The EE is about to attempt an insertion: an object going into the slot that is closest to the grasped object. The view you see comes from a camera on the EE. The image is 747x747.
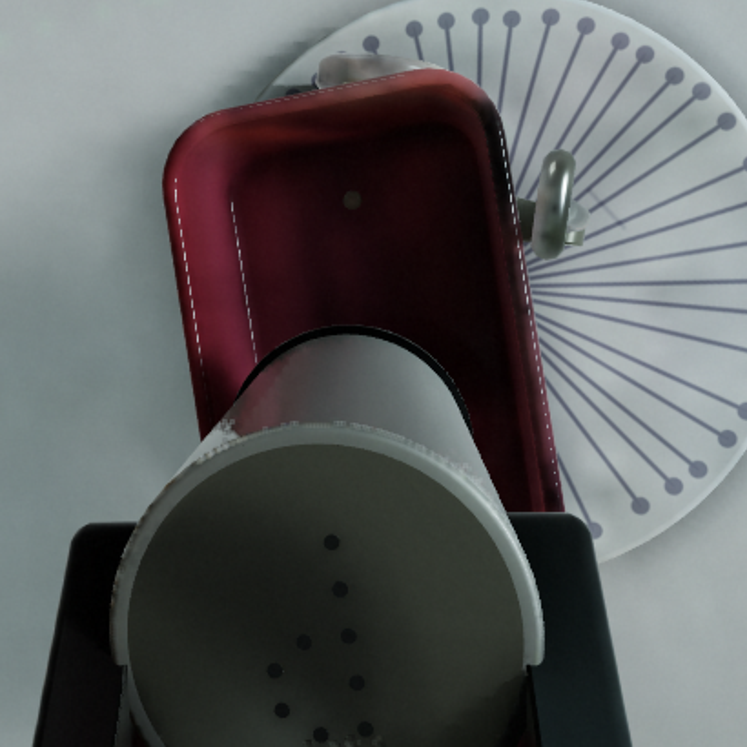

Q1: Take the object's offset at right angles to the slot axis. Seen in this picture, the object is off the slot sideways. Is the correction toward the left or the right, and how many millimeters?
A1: Toward the right, 2.2 mm
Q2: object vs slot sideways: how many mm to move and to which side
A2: 2.2 mm, right
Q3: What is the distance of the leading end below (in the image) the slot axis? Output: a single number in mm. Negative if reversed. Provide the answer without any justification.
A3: 0.3
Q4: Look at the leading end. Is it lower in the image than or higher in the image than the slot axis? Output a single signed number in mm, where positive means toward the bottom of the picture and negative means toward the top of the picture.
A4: 0.3
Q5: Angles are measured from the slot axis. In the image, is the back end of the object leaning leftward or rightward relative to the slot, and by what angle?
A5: Rightward, 8°
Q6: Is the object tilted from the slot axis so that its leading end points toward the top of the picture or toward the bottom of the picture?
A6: Up
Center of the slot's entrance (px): (368, 440)
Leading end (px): (348, 445)
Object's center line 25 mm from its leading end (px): (343, 482)
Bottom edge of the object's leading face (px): (348, 566)
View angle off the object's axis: 10°
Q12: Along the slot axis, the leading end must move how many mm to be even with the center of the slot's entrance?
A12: Can't tell exactly from nearly end-on: about 2 to 21 mm. A side view would help.
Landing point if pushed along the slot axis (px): (353, 441)
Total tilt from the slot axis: 8°
